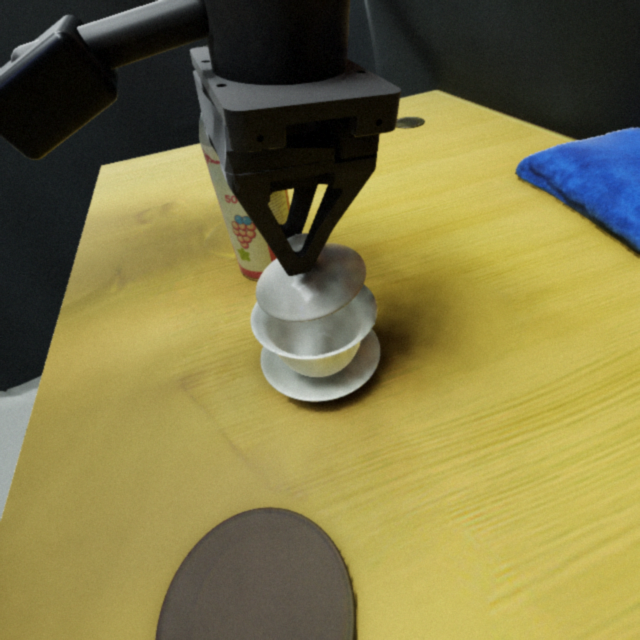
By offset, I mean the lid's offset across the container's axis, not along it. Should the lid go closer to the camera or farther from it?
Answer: Closer
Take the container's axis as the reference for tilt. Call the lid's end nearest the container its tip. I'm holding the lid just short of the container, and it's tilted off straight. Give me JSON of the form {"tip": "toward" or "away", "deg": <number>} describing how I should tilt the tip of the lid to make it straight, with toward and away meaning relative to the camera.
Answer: {"tip": "toward", "deg": 3}
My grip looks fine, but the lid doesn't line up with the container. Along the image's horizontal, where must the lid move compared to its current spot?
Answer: To the left of it.
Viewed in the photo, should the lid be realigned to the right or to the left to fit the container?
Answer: Left
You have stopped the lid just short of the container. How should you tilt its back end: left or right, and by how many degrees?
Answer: Right, 8°
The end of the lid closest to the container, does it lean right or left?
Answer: It leans right.
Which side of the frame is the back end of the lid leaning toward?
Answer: Left
